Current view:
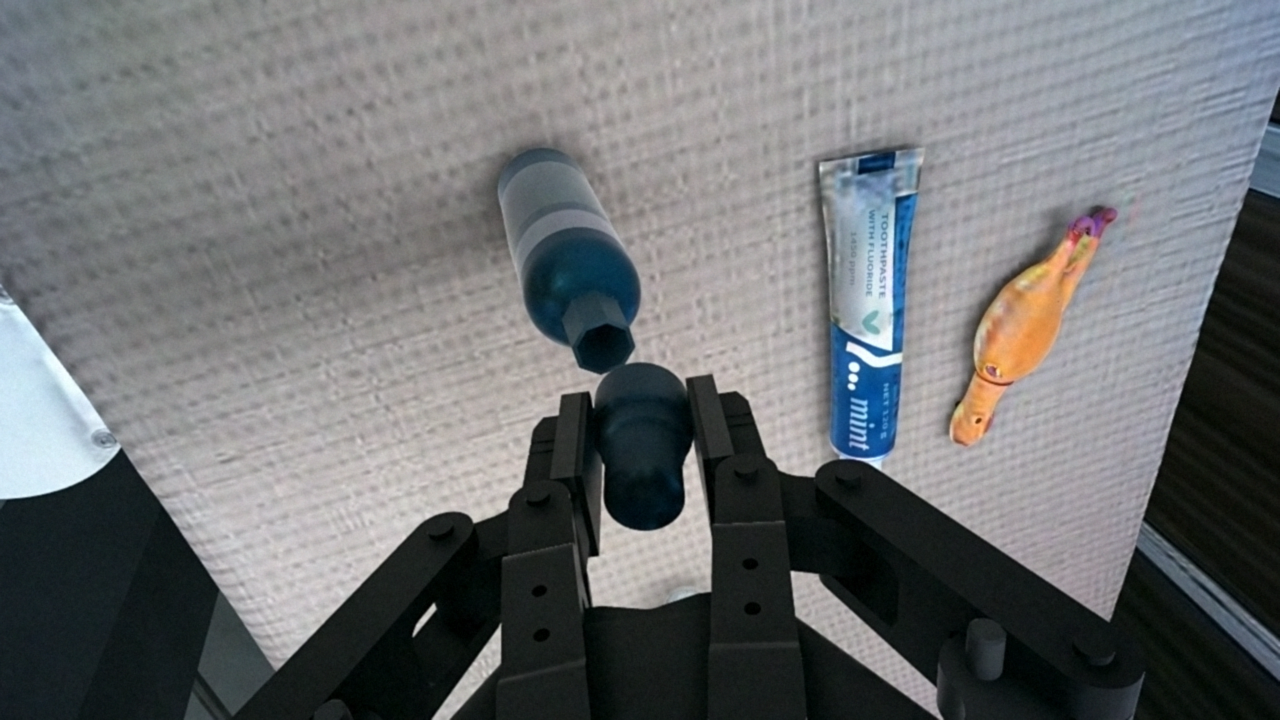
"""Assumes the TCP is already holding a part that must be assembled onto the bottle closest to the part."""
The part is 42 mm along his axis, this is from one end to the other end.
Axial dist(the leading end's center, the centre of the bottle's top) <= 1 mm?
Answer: no

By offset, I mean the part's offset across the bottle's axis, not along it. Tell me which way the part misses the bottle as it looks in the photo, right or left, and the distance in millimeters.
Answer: Right, 4 millimeters

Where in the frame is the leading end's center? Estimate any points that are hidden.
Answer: [641, 401]

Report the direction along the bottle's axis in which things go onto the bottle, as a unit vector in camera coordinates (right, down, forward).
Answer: [-0.24, -0.53, 0.81]

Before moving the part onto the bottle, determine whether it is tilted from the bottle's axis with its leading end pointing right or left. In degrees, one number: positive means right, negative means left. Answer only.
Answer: 10

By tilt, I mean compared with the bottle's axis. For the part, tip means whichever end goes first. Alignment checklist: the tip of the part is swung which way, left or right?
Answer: right

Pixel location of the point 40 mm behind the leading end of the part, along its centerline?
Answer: [649, 497]

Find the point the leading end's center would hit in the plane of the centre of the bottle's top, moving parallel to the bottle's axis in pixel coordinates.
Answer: [617, 344]

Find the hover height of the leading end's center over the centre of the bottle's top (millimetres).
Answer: 29 mm

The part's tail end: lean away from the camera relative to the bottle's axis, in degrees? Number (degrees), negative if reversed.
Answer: -9

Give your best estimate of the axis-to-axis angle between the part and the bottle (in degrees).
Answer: 13°
